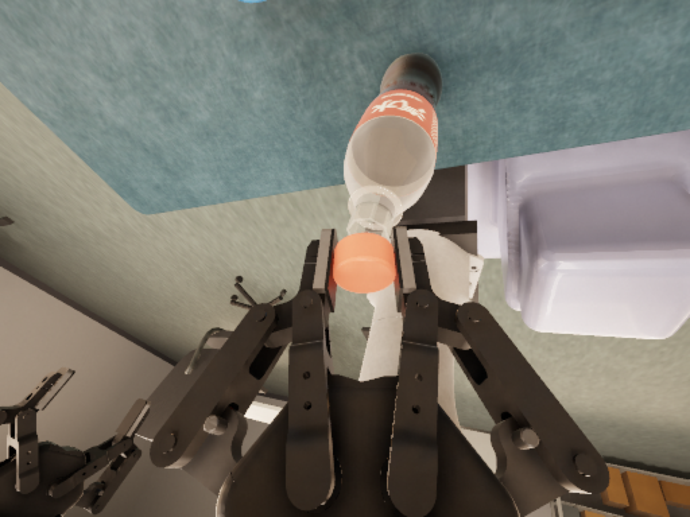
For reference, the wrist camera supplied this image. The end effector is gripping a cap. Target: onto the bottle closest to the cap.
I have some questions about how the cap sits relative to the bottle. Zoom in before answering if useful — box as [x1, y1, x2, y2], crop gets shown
[310, 160, 450, 300]
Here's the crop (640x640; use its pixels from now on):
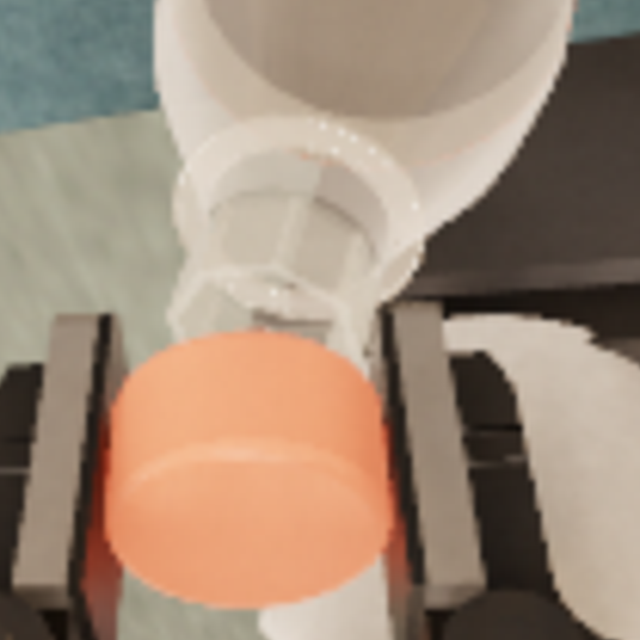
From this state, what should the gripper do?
Swing the cap's tail end 14° left, pivoting on its leading end. Shift the cap 3.8 mm away from the camera. Then guide it straight on.
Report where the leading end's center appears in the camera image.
(246, 414)
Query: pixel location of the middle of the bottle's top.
(262, 338)
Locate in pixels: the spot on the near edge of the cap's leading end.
(274, 324)
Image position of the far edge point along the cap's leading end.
(221, 490)
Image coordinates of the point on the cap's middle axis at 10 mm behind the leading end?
(247, 488)
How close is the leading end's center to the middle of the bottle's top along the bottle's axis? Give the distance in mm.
15.6 mm
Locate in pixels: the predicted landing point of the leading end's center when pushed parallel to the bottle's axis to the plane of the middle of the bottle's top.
(275, 318)
